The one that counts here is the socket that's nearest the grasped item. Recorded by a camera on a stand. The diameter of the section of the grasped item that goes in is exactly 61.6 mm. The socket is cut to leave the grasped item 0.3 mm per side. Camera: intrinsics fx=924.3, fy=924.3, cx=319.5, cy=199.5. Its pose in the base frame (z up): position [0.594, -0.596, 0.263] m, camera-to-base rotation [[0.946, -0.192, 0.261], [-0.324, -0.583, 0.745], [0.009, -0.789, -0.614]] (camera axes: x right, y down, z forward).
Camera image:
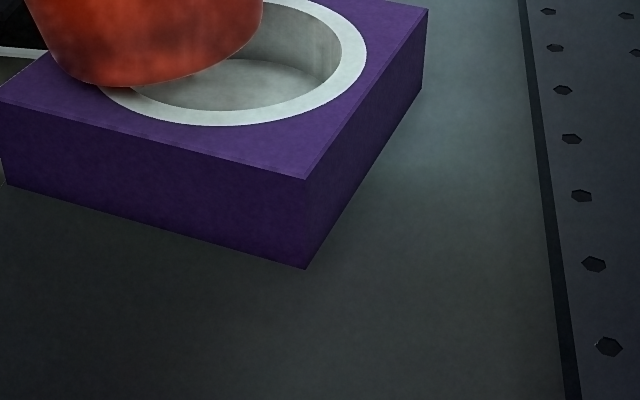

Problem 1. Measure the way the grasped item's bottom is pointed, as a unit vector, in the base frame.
[0.14, -0.05, -0.99]
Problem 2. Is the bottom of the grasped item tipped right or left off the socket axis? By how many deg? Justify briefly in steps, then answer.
Bottom at (160,35)
10 mm back along its center line: (151,1)
If it were straight, that would be at (157,1)
The difference has a component of 5.6 px left
At about 3.83 px/mm, that's 5.6 / 3.83 = 1.5 mm
Its rear end leans asin(1.5 / 10) = 9° that way, so its bottom points right
Answer: 9° right
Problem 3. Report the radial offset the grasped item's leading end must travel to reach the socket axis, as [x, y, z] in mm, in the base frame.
[17.4, -5.3, 0.0]
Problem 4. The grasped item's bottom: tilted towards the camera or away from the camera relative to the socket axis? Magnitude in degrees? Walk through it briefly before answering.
If it were straight, the grasped item would be seen about 63° from end-on
It's seen about 65° from end-on
Its rear end leans 65 - 63 = 2° away from the camera, so its bottom points towards the camera
Answer: 2° towards
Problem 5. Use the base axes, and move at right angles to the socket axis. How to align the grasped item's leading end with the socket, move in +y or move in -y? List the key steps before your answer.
Move right ≈ 18.0 mm, along [0.98, -0.18, 0.00]
Move away from the camera ≈ -2.1 mm, along [0.18, 0.98, 0.00]
y: 18.0 × -0.18 + -2.1 × 0.98 = -5.3 mm
Answer: -y
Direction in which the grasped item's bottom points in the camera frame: [0.14, 0.79, 0.60]
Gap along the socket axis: 4.6 mm
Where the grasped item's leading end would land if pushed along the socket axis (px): (162,50)
